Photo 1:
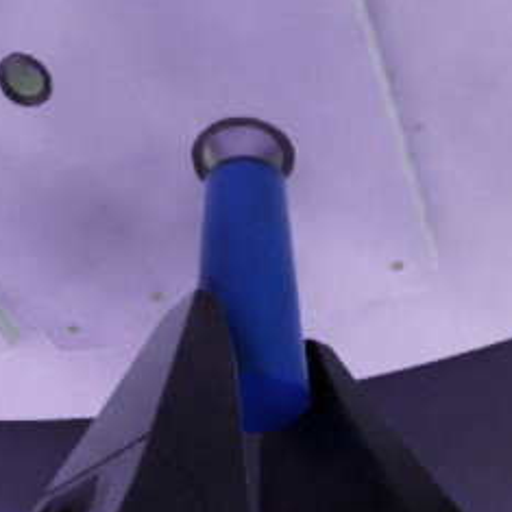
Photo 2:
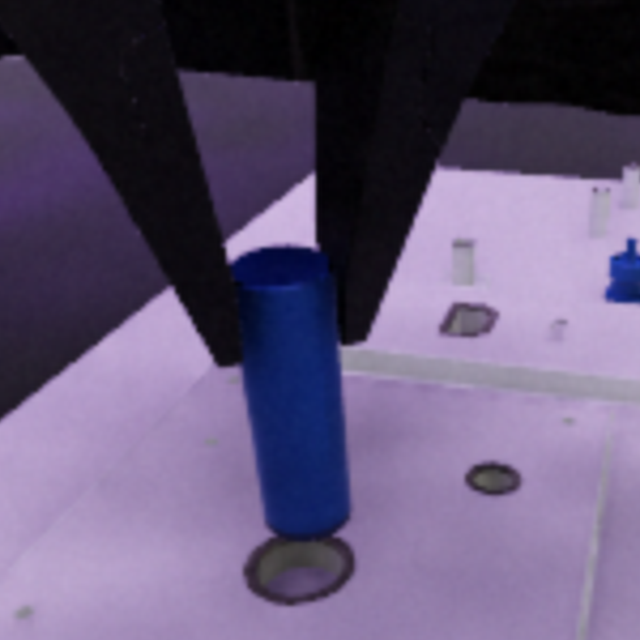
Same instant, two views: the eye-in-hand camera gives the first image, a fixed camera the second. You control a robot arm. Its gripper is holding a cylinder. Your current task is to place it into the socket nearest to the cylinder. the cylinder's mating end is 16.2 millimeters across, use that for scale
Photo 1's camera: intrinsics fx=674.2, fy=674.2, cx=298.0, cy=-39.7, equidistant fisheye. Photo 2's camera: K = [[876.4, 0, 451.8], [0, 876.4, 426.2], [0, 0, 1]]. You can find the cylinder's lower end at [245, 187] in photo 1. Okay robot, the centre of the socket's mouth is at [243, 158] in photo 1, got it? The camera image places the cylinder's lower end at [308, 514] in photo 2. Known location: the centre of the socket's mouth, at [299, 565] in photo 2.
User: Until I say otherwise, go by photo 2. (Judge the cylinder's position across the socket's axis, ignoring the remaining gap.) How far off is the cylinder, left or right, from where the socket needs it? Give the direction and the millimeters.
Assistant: 3 mm right
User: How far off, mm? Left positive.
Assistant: -3 mm
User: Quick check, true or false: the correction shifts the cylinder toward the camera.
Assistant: False
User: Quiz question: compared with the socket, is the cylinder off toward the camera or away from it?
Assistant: Toward it
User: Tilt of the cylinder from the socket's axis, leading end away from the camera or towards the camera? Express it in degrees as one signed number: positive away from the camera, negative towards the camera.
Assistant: 3
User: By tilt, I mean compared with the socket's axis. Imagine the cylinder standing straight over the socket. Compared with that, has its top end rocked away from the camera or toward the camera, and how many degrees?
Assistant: Toward the camera, 3 degrees.
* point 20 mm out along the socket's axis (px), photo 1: [239, 221]
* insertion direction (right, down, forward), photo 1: [-0.03, -0.35, 0.94]
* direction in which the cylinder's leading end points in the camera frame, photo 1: [-0.08, -0.33, 0.94]
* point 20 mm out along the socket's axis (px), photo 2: [290, 483]
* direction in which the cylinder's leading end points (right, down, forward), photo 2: [0.00, 0.82, 0.57]
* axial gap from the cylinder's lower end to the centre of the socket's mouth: 15 mm
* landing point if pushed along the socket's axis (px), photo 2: [315, 576]
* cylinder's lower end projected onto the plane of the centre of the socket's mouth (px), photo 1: [247, 141]
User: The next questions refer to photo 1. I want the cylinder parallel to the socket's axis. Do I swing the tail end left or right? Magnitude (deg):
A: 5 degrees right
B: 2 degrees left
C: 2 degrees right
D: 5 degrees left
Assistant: B
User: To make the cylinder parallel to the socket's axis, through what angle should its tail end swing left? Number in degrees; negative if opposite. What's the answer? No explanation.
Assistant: 2
